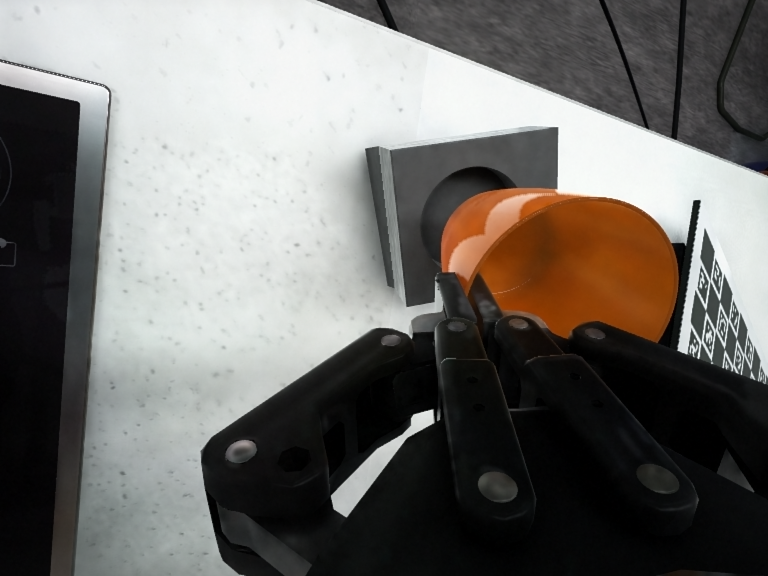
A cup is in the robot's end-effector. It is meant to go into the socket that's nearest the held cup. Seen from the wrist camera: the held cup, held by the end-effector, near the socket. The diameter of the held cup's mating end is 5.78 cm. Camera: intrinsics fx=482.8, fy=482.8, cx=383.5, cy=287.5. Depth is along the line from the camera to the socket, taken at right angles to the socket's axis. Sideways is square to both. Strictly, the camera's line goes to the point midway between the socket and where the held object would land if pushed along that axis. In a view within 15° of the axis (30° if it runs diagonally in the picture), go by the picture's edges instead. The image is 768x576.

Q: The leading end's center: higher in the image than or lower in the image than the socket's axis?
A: lower

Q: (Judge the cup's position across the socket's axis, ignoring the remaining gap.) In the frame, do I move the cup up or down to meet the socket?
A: up

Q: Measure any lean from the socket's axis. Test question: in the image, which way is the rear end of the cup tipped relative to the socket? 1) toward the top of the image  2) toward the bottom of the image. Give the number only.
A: 2

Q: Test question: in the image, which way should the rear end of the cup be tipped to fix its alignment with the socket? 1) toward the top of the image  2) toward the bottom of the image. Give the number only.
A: 1

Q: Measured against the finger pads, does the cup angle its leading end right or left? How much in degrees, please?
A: 6° left

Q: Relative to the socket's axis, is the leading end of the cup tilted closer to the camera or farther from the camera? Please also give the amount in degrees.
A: 0°
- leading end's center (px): x=489, y=240
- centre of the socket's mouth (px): x=473, y=222
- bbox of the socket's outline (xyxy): [420, 166, 525, 275]
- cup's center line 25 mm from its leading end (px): x=509, y=257
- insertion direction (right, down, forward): [-0.19, -0.33, 0.93]
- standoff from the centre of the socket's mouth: 27 mm
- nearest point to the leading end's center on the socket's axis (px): x=493, y=234
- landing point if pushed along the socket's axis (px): x=470, y=228
